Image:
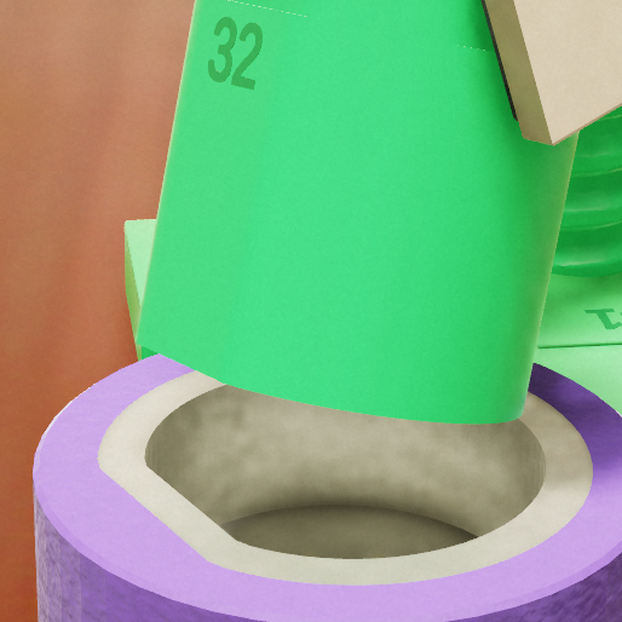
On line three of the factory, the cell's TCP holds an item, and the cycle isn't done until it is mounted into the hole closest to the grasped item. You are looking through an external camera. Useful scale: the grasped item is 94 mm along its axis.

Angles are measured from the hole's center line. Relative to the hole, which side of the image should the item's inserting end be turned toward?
Right
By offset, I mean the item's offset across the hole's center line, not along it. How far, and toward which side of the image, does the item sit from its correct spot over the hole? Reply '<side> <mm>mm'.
left 1.9mm
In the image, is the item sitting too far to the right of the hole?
No
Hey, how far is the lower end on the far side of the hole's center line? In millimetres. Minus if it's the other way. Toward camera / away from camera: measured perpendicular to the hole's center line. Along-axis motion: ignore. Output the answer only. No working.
-2.6
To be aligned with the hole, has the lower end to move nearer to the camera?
no
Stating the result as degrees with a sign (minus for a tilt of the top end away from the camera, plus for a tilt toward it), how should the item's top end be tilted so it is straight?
+17°
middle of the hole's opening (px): (345, 456)
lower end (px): (329, 374)
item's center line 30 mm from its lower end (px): (381, 96)
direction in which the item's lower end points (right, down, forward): [-0.19, 0.97, 0.14]
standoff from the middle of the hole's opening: 11.3 mm
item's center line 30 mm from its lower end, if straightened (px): (335, 109)
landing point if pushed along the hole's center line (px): (327, 467)
